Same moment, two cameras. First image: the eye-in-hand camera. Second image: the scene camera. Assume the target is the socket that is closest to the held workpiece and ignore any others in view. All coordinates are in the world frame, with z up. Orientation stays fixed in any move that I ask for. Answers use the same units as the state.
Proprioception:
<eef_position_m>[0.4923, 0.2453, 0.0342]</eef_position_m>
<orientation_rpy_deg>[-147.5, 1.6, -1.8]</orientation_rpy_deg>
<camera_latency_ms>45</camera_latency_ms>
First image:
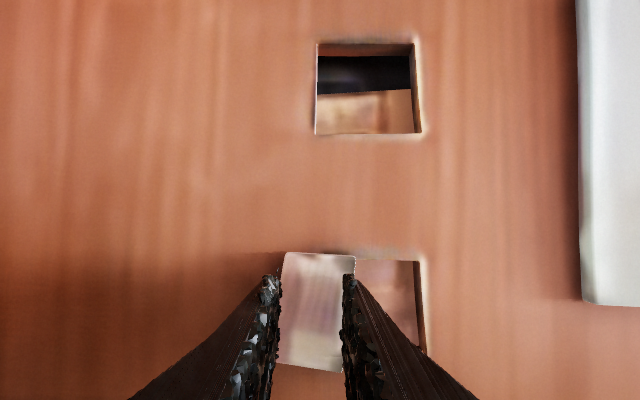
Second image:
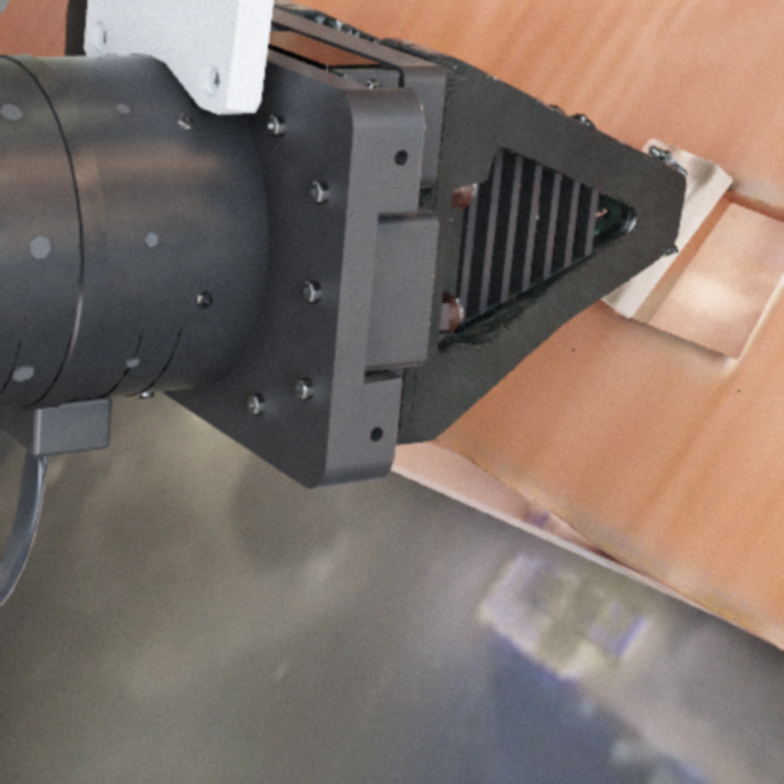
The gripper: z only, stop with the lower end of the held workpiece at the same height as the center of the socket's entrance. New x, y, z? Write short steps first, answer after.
Now at [0.4923, 0.2453, 0.0342]
Move by [0.0000, 0.0000, -0.0032]
x: 0.4923 + 0.0000 = 0.4923
y: 0.2453 + 0.0000 = 0.2453
z: 0.0342 - 0.0032 = 0.0310
So: [0.4923, 0.2453, 0.0310]
